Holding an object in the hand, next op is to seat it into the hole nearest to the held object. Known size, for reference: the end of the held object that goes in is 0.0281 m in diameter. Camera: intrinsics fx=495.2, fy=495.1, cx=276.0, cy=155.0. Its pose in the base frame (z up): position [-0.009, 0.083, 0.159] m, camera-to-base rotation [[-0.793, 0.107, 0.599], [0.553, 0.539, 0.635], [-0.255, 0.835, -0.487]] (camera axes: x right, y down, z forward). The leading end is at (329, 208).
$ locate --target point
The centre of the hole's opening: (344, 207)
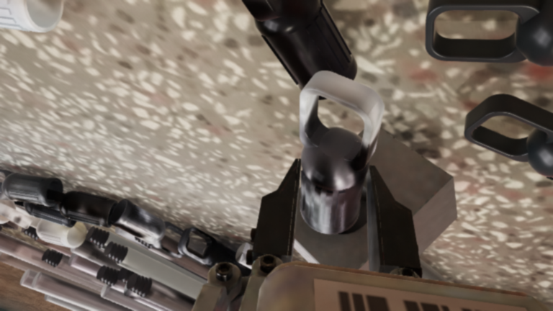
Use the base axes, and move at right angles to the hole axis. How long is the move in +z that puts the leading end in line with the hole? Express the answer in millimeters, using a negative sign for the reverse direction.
-8
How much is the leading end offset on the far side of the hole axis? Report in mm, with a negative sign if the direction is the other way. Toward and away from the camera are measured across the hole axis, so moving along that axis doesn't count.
-5
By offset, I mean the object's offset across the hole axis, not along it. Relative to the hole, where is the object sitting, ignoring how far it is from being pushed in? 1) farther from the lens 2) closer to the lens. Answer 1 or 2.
2
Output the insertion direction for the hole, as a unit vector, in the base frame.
[0.26, 0.97, 0.00]
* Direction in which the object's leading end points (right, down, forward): [0.03, 0.58, 0.82]
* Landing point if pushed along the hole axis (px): (336, 221)
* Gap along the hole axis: 14 mm
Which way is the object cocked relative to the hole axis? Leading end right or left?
Left
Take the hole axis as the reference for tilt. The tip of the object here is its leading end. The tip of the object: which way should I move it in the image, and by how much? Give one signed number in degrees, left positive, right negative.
-16.5°
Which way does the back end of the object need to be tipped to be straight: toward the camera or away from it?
The back end needs to be tipped away from the camera.
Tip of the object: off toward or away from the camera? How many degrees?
Away, 6.3°
